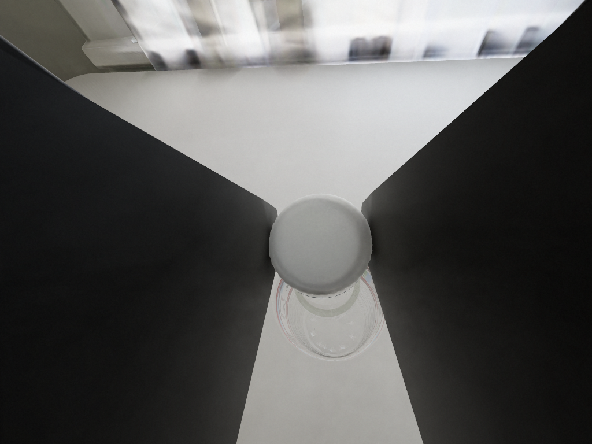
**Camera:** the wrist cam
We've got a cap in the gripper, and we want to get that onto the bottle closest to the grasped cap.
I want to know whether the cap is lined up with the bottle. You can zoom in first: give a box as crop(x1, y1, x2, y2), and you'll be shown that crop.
crop(250, 220, 410, 380)
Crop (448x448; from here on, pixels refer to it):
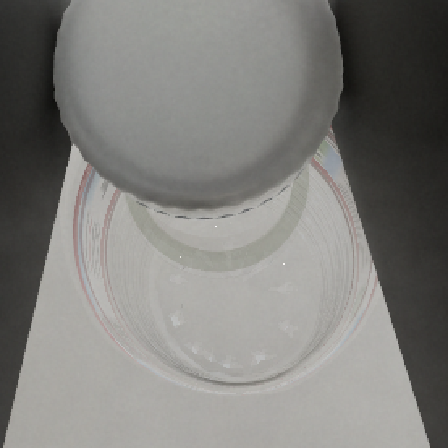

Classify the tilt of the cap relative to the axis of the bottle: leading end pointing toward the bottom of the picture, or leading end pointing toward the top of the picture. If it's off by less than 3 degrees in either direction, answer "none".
Up

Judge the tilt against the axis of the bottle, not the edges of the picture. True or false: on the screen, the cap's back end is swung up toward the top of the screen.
False
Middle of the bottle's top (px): (214, 172)
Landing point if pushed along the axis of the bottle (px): (212, 171)

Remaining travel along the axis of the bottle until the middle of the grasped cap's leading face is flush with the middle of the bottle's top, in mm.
Can't tell exactly from nearly end-on: about 31 to 45 mm. A look from the side would settle it.
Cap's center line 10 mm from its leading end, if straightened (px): (195, 54)

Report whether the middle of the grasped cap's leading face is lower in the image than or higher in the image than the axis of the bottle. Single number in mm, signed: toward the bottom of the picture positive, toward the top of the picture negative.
-0.1

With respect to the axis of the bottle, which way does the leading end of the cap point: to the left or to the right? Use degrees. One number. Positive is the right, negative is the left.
0
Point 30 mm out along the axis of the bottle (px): (205, 112)
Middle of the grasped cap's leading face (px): (200, 88)
